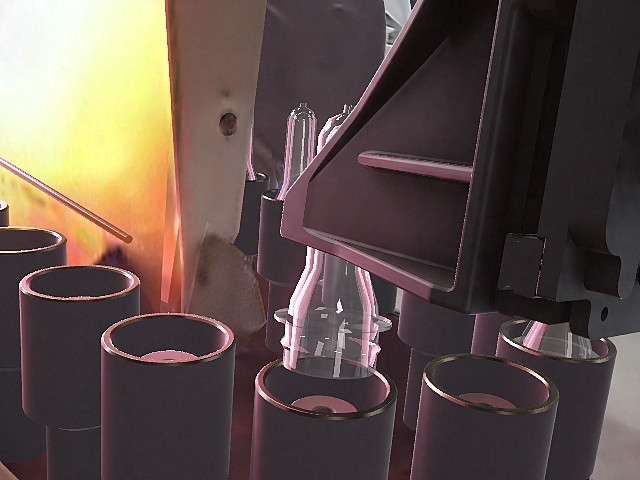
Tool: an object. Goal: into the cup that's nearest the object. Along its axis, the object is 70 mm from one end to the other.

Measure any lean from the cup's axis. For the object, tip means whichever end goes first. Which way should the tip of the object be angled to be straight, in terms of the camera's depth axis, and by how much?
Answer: Away from the camera, 10°
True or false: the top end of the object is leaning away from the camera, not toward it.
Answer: True
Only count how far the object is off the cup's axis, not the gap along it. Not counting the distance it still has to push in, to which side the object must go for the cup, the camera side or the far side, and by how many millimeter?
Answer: To the far side, 2.0 mm.
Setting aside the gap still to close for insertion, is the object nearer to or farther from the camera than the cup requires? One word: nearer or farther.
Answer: nearer
